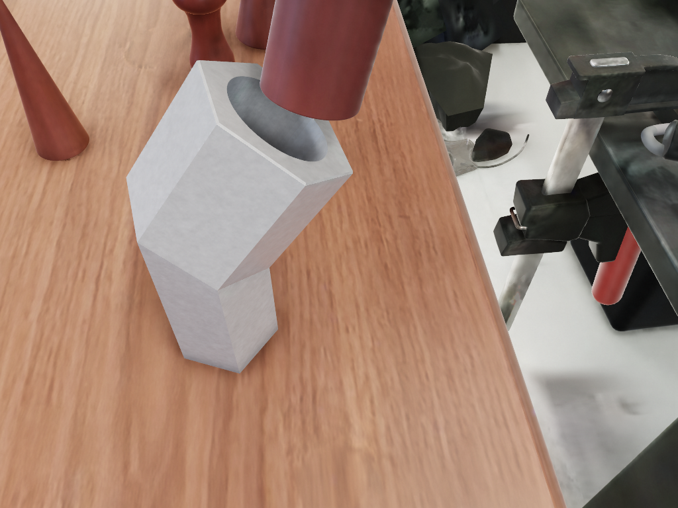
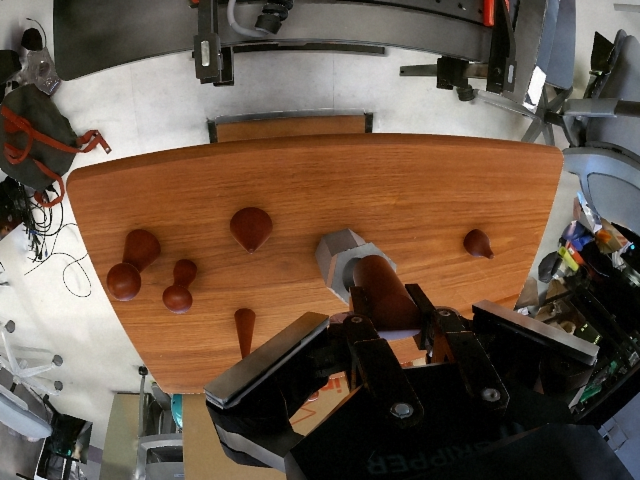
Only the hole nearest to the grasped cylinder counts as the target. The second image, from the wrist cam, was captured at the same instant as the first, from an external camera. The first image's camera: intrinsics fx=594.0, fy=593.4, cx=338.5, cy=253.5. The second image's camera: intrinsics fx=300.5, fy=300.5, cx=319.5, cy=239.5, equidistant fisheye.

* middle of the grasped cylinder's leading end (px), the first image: [310, 95]
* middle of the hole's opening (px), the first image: [279, 118]
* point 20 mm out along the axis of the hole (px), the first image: [321, 60]
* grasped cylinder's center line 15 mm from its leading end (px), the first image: [324, 40]
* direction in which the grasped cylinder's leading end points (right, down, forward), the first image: [-0.26, 0.76, 0.60]
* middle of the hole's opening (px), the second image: [364, 276]
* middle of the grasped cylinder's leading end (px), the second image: [372, 273]
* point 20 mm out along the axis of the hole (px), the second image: [370, 276]
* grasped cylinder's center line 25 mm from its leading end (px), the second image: [378, 287]
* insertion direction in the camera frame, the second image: [-0.05, 0.13, 0.99]
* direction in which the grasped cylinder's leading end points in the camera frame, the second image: [0.01, -0.25, 0.97]
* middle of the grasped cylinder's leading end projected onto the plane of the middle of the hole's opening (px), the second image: [368, 273]
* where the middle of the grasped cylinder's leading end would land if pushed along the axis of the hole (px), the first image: [286, 127]

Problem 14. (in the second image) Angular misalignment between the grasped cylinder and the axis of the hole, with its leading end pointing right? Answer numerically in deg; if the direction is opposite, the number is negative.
3

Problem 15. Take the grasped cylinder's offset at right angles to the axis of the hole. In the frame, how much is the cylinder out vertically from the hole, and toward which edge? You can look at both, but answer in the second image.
2 mm, toward the top edge

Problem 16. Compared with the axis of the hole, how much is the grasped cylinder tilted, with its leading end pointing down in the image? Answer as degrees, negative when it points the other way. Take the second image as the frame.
-22

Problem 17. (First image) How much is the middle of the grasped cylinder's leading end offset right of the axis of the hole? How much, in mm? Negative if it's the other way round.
3

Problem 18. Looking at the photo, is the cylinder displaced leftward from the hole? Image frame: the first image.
No
